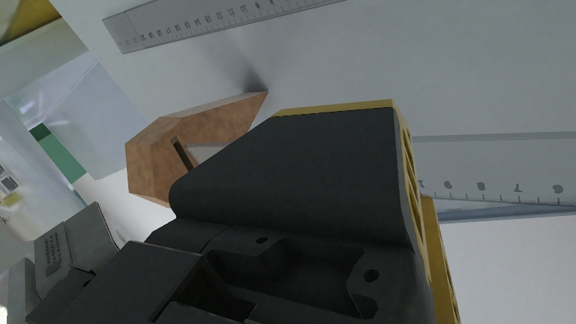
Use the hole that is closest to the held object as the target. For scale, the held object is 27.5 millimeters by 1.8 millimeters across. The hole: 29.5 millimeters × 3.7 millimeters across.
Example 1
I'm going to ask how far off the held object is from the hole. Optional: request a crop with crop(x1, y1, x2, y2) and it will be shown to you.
crop(120, 100, 220, 200)
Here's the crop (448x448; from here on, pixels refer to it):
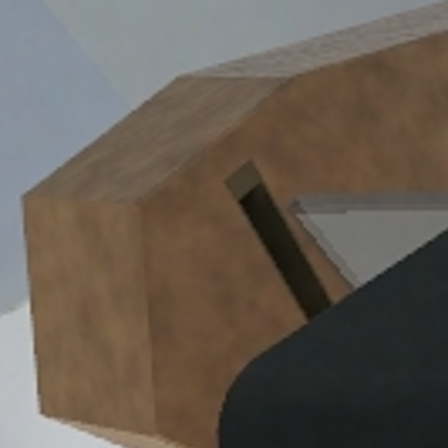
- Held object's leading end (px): (360, 293)
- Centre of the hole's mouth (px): (309, 294)
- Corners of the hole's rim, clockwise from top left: (238, 200), (261, 181), (376, 380), (355, 400)
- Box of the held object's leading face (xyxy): [283, 195, 432, 384]
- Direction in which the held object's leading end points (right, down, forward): [-0.79, -0.01, 0.61]
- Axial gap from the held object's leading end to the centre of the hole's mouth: 16 mm
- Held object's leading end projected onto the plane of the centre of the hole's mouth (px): (265, 282)
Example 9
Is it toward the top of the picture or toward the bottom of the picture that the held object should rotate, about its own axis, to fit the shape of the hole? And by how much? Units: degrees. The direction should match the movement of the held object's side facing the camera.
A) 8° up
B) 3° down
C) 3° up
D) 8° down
A
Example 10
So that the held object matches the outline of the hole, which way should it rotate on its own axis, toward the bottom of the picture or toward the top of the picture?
Up
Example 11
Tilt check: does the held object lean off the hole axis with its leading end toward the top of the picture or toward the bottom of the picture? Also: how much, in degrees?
Down, 4°
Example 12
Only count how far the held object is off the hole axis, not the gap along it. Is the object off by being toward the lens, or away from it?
Toward the lens, 6 mm.
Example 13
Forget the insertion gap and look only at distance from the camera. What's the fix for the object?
Move it away from the camera.
